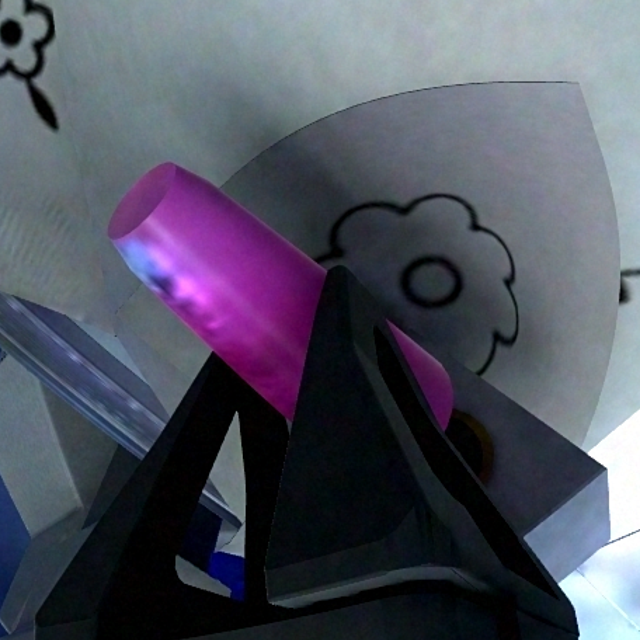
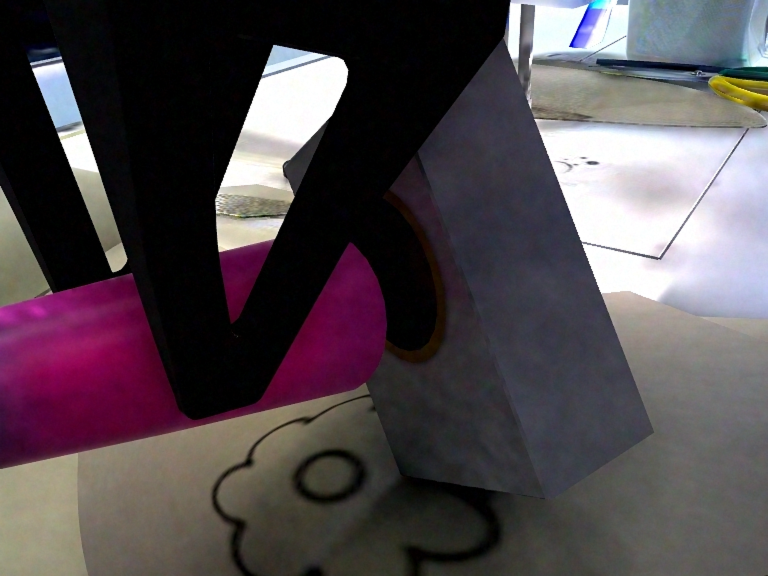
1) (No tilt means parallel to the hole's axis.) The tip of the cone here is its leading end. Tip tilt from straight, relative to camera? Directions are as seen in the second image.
20° away from the camera.
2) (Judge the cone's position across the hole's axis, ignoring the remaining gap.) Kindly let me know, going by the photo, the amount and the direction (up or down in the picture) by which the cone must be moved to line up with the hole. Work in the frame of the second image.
Up, 3 mm
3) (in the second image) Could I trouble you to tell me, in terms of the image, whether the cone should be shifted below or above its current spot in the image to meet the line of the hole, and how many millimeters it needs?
Above, 3 mm
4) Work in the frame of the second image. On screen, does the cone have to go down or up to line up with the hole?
Up
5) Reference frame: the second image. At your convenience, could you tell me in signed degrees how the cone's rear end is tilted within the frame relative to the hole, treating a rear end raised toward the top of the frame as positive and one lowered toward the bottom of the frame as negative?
+6°
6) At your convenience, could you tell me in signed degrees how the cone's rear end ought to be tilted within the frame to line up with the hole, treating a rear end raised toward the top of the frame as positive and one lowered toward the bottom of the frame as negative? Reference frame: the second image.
-6°
